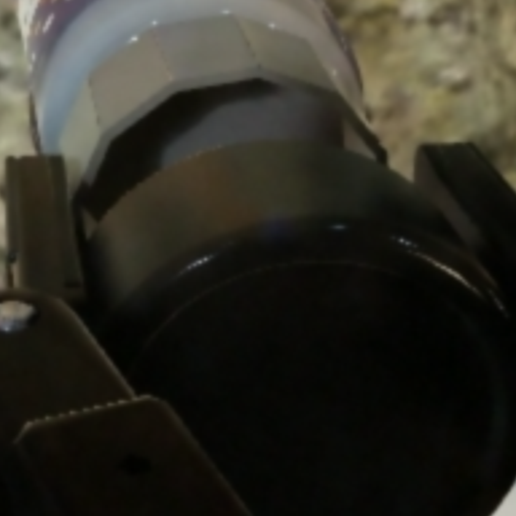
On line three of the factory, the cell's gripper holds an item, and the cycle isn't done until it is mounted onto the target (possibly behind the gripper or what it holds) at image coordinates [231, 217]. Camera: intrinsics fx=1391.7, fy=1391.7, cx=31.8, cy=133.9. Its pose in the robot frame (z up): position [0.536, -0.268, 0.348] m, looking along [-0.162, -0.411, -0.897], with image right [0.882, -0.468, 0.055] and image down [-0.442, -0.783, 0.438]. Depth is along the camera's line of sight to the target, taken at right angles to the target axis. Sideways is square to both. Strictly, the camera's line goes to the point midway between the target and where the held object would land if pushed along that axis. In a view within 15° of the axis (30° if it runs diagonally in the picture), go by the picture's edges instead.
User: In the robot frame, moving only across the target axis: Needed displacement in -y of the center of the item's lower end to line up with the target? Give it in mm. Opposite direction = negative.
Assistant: -3
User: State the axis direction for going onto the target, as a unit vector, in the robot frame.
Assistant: [0.00, 0.00, -1.00]
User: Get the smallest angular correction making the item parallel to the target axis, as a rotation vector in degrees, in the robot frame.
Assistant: [3, -1, 0]
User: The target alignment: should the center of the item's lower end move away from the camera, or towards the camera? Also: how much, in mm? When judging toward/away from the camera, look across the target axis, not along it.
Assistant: towards, 3 mm
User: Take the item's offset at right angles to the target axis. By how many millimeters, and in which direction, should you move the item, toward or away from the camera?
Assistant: 3 mm toward the camera
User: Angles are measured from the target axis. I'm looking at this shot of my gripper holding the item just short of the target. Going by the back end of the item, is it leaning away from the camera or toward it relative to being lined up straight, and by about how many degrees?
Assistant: Toward the camera, 3°
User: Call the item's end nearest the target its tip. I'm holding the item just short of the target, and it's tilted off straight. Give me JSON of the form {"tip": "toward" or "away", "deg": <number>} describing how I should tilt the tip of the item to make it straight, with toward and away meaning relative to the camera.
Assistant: {"tip": "toward", "deg": 3}
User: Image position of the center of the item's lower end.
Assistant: (263, 319)
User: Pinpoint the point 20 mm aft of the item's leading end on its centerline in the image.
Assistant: (304, 425)
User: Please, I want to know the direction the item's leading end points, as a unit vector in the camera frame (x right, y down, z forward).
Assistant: [-0.04, -0.39, 0.92]
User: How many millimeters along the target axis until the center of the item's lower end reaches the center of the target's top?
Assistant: 17 mm
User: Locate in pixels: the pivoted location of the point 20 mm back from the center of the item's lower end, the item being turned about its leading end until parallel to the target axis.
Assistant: (305, 434)
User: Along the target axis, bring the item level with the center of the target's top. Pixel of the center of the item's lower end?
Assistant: (235, 240)
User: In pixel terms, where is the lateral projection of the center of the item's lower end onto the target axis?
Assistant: (260, 294)
